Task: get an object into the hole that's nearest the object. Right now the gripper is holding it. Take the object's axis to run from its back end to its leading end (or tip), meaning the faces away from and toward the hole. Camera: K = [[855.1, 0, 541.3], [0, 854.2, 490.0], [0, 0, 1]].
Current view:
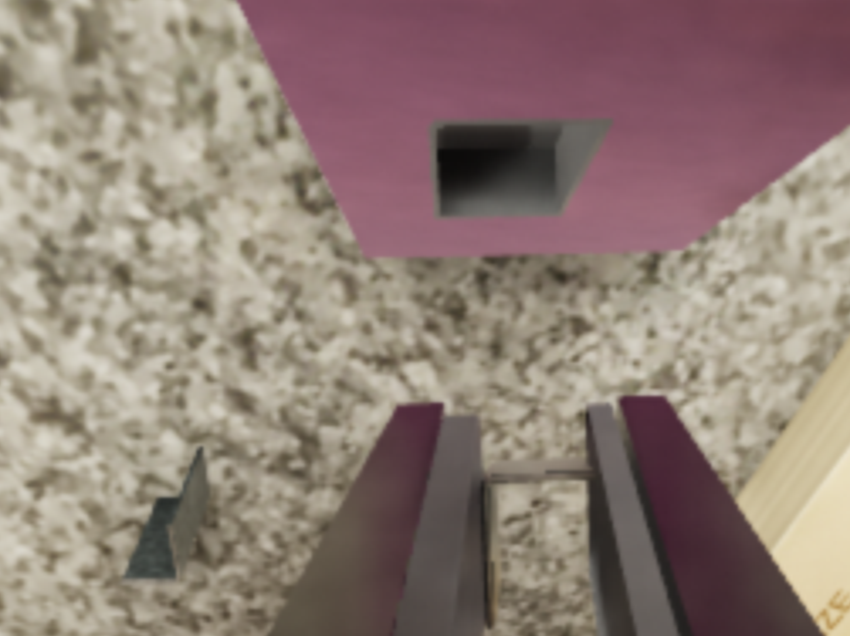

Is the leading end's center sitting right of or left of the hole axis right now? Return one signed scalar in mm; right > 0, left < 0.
1.4

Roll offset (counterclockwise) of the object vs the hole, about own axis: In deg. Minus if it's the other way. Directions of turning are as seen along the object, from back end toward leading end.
4

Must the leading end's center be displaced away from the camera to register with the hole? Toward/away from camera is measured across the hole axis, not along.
Yes

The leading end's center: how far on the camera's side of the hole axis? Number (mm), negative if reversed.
5.6
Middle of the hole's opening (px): (508, 177)
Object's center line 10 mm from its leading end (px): (540, 574)
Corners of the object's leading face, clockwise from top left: (488, 460), (578, 456), (602, 470), (478, 475)
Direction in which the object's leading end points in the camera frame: [-0.04, -1.00, -0.08]

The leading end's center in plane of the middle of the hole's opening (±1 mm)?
No
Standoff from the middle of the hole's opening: 26.8 mm
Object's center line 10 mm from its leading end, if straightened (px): (541, 574)
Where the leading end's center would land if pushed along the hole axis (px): (522, 159)
